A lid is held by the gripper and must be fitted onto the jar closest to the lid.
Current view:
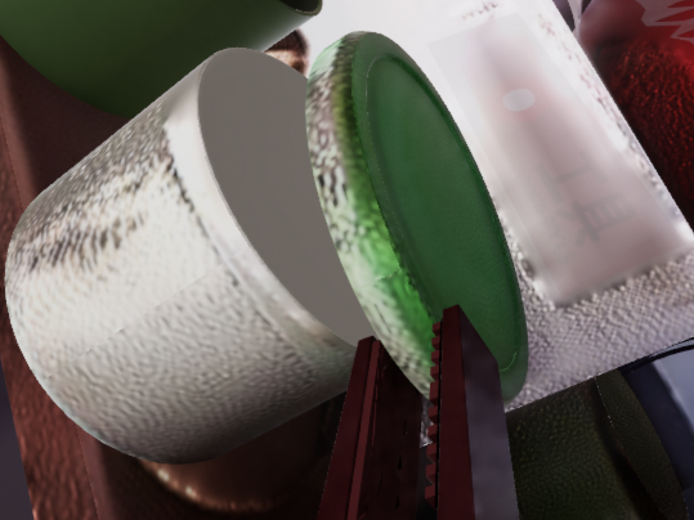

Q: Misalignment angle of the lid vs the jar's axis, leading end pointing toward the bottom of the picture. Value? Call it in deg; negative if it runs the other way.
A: -9
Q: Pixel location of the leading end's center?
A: (416, 220)
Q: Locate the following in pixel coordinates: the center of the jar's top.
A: (335, 193)
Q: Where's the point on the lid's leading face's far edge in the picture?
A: (454, 187)
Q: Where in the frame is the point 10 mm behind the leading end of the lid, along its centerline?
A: (444, 209)
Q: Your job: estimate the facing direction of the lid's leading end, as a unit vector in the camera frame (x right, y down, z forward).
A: [-0.90, 0.38, 0.21]
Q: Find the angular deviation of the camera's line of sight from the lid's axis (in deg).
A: 71
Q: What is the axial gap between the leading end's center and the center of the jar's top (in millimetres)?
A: 18.0
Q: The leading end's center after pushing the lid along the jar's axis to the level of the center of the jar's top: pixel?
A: (370, 248)
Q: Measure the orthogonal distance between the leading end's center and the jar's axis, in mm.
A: 20.8
